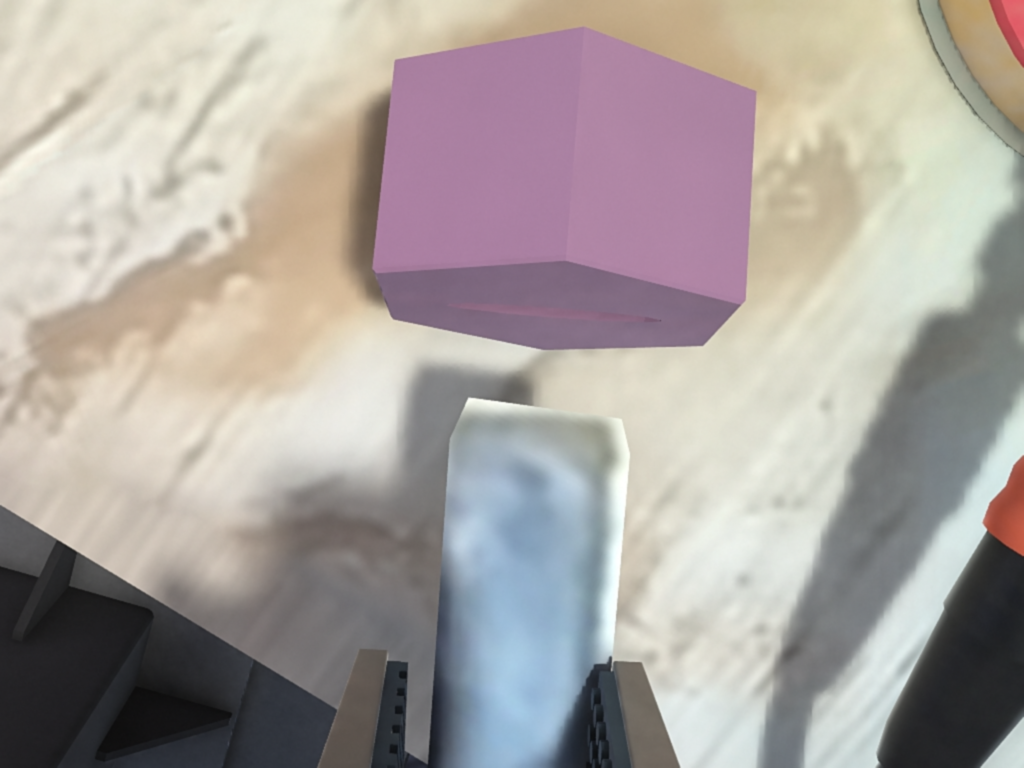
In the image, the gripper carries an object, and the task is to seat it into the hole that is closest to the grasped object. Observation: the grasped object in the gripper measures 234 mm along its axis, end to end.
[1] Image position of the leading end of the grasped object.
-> (544, 405)
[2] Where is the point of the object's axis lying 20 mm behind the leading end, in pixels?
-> (530, 539)
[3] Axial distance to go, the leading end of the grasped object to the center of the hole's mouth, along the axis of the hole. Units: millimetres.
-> 13.7 mm
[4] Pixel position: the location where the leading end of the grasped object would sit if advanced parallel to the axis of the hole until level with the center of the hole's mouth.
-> (551, 316)
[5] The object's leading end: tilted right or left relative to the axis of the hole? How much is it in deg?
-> right, 1°
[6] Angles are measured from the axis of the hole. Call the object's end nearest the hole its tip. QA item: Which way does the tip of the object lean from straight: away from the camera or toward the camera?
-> The tip leans 5° toward the camera.
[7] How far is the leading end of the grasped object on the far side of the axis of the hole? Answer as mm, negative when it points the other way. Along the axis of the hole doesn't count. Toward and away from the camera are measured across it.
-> 2.7
